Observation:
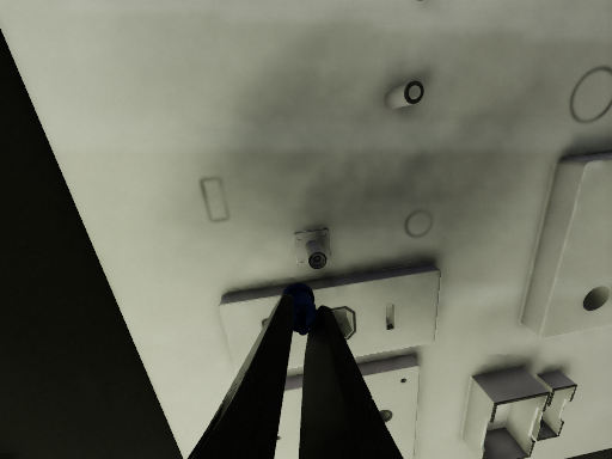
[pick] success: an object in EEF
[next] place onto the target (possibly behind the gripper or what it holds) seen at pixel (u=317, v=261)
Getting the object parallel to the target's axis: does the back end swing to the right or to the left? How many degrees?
1° left
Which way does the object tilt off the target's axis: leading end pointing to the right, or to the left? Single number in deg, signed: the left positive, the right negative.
1
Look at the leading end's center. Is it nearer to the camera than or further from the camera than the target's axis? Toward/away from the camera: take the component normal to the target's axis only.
Further
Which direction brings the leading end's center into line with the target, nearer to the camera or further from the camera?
Nearer
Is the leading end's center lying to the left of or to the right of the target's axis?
Left
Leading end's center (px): (297, 297)
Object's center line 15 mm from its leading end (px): (301, 319)
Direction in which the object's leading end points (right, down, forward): [-0.13, -0.33, 0.94]
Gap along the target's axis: 7 mm
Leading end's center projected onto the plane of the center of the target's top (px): (296, 288)
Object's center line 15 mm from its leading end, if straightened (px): (300, 319)
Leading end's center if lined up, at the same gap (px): (320, 268)
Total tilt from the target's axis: 1°
